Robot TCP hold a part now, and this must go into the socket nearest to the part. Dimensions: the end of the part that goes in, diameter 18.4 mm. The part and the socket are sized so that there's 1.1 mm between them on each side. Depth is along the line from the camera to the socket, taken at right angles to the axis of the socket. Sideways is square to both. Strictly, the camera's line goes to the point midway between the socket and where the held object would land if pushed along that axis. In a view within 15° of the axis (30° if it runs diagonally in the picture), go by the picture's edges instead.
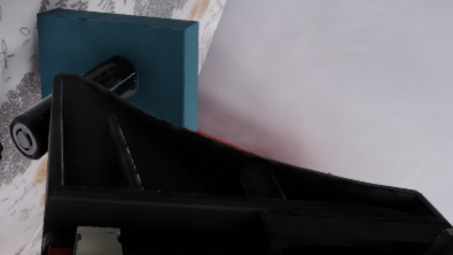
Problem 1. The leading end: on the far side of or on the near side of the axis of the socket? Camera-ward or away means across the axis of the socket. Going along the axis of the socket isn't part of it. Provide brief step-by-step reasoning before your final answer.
Leading end at (122,71), socket at (119,77)
Gap along the axis ≈ 3.9 mm
Pushed straight in, it lands at (126,69)
Its miss has a component of 10.4 px to the near side
Scale that way ≈ 1.58 px/mm
Offset = 10.4 / 1.58 = 6.6 mm
=> Near side
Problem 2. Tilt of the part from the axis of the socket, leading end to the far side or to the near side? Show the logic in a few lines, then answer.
If it were straight, the part would be seen about 35° from end-on
It's seen about 44° from end-on
Its back end leans 44 - 35 = 9° to the far side, so its leading end points to the near side
=> Near side
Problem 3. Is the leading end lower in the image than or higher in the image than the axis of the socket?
Higher
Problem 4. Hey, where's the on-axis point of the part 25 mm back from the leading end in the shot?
(91,92)
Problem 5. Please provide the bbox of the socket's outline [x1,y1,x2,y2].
[102, 58, 136, 96]
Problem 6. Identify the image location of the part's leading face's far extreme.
(111,78)
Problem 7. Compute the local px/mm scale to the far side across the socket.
1.6
